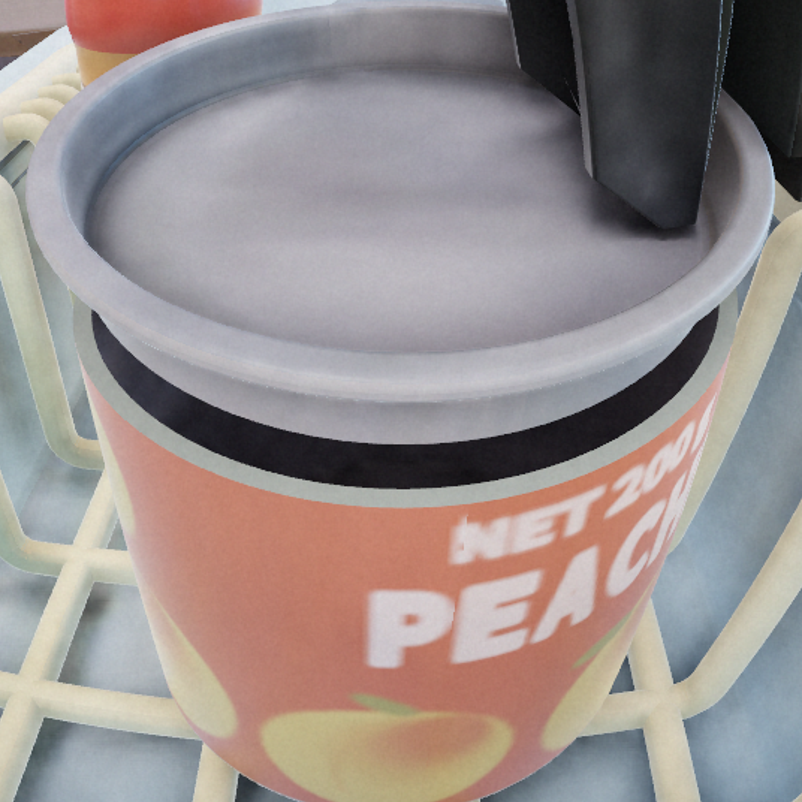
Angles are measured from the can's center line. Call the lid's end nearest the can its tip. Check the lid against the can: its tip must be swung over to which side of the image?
Right
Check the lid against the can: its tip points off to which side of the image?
Left
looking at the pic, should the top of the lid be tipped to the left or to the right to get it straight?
left
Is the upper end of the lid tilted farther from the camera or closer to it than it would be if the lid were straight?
closer
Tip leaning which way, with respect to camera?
Away from the camera.
